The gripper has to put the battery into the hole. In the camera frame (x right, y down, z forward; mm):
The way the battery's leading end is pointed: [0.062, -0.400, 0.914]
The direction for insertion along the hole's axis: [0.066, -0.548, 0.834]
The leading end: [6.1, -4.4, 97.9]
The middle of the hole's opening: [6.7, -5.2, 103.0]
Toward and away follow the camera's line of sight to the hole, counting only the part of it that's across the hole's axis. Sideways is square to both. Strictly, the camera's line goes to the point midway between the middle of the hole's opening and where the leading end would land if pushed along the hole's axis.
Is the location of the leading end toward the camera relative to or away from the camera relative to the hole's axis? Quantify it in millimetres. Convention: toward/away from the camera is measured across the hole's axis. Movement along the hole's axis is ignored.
2 mm toward
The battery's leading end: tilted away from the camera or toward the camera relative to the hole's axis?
Away
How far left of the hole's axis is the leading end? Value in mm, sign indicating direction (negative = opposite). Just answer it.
0
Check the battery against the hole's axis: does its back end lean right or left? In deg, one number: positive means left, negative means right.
-0.3
